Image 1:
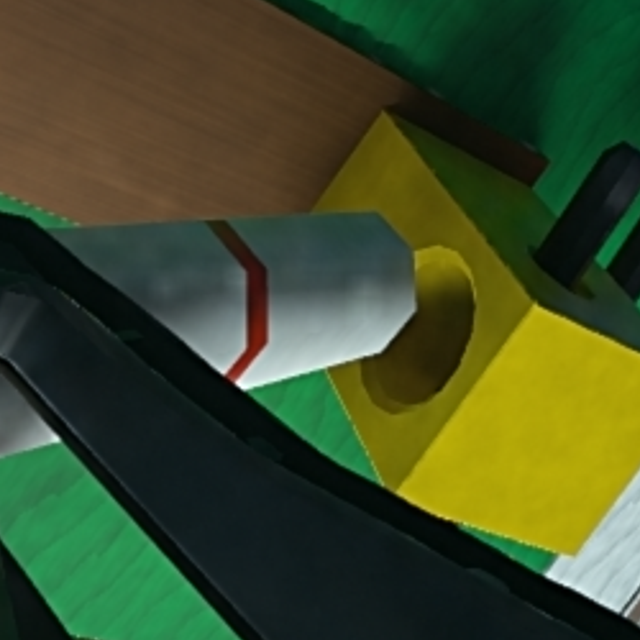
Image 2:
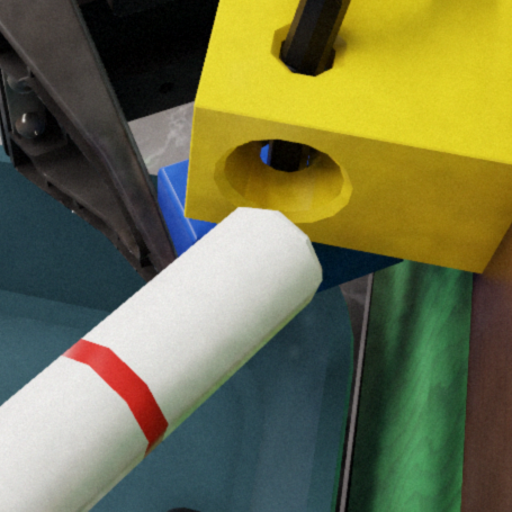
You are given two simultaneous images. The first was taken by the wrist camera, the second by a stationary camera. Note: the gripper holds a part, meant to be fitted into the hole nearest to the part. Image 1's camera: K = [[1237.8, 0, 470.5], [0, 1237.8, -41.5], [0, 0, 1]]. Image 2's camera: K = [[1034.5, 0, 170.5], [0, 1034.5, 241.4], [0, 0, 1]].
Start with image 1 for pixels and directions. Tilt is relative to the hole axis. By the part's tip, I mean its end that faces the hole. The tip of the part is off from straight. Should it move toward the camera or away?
toward
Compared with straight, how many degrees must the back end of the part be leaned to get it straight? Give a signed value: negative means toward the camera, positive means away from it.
+29°
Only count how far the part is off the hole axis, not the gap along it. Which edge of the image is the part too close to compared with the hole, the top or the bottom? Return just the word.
top
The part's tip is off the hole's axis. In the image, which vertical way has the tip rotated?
Up
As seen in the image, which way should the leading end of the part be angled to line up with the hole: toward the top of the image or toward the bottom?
bottom
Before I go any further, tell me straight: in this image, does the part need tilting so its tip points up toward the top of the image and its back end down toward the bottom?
No
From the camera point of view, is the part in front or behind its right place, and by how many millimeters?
Behind, 1 mm
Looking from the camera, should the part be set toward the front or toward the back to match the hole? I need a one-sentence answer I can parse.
It should be set toward the front.
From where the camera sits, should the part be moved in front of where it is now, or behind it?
in front
